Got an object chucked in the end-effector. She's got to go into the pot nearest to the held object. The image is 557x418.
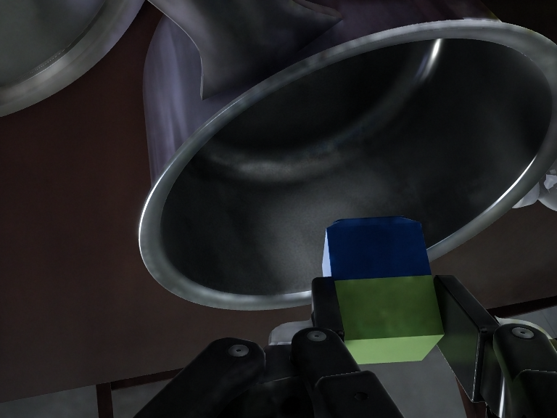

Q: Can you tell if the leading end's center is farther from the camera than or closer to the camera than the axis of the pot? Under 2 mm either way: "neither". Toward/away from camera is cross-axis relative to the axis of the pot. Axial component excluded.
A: Farther

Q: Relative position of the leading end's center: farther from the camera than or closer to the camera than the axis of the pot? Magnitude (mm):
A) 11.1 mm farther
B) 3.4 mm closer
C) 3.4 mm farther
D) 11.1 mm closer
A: A

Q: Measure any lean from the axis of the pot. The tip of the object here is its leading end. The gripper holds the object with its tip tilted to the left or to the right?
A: The tip is tilted to the right.

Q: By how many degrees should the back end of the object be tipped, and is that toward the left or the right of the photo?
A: 13.3°, toward the right.

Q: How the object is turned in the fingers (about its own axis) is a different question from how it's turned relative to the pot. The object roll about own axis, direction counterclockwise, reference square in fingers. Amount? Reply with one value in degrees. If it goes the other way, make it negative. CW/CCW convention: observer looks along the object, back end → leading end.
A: 1.0

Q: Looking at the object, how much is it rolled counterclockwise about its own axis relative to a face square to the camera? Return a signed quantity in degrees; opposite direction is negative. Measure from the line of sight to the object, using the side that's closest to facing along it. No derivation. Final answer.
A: -10.7

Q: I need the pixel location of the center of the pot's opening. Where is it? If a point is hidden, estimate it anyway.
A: (360, 205)

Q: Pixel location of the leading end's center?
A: (366, 234)

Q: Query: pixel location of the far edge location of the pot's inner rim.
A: (387, 270)

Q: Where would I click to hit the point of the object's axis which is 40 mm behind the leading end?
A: (382, 342)

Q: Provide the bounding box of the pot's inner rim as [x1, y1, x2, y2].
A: [159, 39, 555, 298]

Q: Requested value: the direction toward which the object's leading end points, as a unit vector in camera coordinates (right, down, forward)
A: [-0.05, -0.86, 0.50]

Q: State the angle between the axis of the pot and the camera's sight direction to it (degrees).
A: 62.0°

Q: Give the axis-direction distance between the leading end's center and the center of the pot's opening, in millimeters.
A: 5.9 mm

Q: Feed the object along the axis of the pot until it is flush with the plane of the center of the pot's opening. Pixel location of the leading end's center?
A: (360, 221)

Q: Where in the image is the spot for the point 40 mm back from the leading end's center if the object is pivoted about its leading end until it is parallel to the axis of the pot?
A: (410, 336)
